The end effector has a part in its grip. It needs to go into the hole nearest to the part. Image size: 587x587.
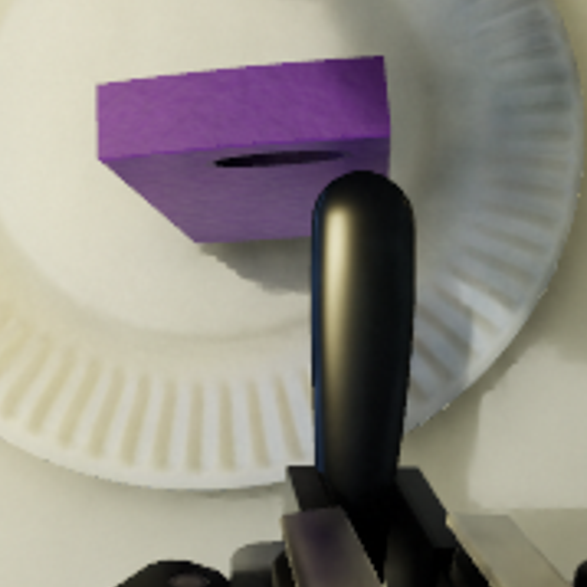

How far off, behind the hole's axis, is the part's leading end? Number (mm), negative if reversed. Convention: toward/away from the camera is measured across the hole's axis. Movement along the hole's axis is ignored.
3
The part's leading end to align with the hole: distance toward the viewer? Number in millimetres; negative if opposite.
3
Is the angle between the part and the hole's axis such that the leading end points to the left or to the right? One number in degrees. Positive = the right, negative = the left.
3.8
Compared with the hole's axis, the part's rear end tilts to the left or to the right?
Left
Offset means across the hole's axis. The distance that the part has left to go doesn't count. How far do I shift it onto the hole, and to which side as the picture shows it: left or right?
16 mm to the left
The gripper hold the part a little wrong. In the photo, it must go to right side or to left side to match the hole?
Left side
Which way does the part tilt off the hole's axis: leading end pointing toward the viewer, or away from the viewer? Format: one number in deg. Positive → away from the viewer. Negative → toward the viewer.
-0.8
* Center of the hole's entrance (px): (278,159)
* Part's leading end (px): (362,171)
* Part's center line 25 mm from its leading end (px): (361,298)
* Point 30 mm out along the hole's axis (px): (286,312)
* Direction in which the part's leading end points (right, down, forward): [0.03, -1.00, -0.01]
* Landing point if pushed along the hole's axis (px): (361,158)
